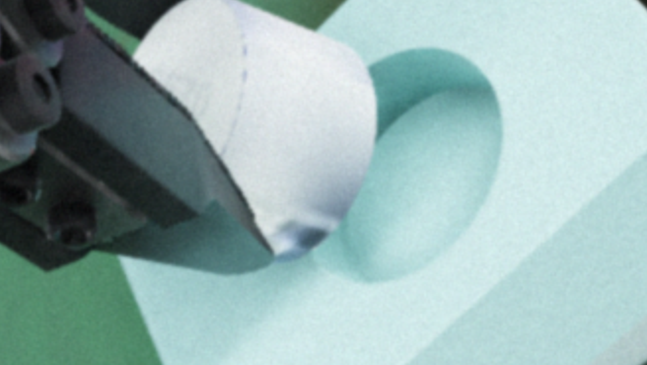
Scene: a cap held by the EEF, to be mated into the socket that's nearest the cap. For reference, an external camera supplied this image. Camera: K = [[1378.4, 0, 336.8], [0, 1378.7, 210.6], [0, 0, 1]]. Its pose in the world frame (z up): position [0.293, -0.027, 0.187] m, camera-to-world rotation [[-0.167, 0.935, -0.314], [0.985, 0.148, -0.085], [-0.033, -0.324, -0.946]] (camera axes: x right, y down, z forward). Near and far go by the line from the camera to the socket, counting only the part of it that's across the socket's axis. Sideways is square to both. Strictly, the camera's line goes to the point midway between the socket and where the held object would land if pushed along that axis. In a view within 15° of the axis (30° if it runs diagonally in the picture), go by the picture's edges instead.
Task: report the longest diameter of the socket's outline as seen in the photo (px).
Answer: 254
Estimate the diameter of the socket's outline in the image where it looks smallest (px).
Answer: 185
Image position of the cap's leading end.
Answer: (298, 152)
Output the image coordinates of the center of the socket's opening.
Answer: (392, 162)
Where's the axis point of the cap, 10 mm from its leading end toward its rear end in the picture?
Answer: (241, 131)
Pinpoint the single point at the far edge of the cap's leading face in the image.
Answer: (245, 114)
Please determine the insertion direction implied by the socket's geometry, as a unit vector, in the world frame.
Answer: [0.00, 0.58, -0.81]
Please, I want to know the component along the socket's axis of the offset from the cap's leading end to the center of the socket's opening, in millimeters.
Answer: 6.9
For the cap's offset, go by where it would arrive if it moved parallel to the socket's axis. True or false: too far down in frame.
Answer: True
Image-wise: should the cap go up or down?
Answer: Up
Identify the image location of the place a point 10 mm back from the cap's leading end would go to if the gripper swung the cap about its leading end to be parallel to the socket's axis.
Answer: (251, 123)
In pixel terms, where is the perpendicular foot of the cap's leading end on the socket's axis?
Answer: (363, 143)
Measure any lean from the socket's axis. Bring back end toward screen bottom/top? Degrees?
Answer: Toward screen top, 9.2°
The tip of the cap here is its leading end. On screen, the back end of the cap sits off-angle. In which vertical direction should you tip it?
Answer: Up
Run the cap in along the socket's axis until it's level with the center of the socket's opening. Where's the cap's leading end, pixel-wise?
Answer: (329, 170)
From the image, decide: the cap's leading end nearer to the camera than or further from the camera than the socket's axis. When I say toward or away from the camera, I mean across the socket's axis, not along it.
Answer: further
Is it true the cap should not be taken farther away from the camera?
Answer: Yes
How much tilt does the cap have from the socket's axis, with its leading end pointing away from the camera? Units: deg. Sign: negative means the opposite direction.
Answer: -7.1
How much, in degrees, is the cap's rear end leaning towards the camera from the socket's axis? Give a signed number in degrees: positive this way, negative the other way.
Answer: -7.1
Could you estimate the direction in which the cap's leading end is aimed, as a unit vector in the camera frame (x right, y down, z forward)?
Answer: [0.75, 0.26, 0.61]
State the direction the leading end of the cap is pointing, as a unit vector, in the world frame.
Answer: [-0.08, 0.72, -0.69]
